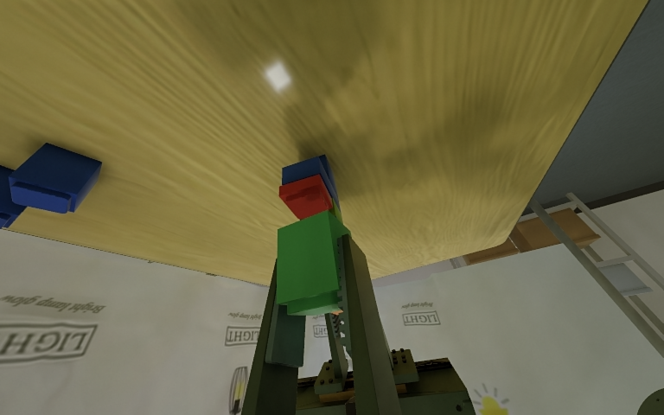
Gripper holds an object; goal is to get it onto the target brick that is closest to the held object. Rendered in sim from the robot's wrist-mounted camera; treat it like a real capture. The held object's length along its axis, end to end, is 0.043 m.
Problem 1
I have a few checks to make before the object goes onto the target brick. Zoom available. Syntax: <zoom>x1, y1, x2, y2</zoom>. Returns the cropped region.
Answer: <zoom>200, 130, 460, 390</zoom>
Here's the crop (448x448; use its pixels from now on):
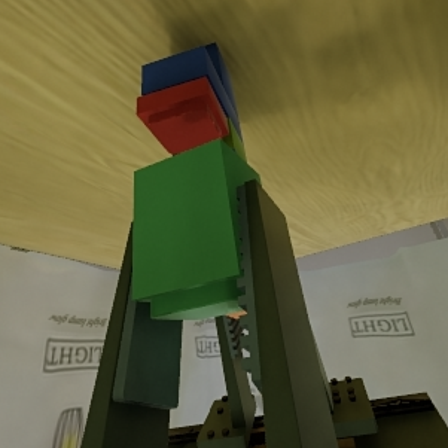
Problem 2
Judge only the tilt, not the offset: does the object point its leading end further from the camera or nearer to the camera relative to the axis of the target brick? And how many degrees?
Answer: 2 deg nearer
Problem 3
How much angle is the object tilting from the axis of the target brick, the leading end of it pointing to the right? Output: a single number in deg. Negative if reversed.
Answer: 0
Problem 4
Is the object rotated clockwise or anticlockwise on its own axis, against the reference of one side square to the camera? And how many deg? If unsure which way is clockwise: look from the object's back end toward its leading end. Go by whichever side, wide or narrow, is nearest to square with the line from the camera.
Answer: 28 deg anticlockwise
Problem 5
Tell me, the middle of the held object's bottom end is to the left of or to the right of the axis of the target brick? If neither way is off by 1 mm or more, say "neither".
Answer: right
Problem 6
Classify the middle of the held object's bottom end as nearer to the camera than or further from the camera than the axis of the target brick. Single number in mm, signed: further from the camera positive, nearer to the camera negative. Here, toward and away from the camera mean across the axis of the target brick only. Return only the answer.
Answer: -18
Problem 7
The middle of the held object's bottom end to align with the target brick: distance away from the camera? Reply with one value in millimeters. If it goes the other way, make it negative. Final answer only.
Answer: 18
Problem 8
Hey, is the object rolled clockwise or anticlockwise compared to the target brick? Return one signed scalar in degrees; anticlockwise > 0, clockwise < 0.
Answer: 11
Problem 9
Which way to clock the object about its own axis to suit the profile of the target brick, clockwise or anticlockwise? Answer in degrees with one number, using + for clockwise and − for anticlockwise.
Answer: 11
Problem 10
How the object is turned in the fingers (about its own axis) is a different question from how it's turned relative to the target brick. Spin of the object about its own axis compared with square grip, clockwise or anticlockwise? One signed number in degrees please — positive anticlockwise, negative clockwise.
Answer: 0
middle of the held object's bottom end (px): (200, 173)
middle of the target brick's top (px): (186, 134)
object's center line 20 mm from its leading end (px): (206, 229)
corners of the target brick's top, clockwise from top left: (143, 125), (205, 107), (224, 141), (170, 156)
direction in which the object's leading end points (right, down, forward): [-0.13, -0.83, 0.54]
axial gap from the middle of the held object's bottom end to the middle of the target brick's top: 30 mm
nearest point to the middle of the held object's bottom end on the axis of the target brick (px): (191, 196)
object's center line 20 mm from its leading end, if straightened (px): (206, 228)
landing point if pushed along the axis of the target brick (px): (194, 107)
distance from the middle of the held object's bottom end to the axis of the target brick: 18 mm
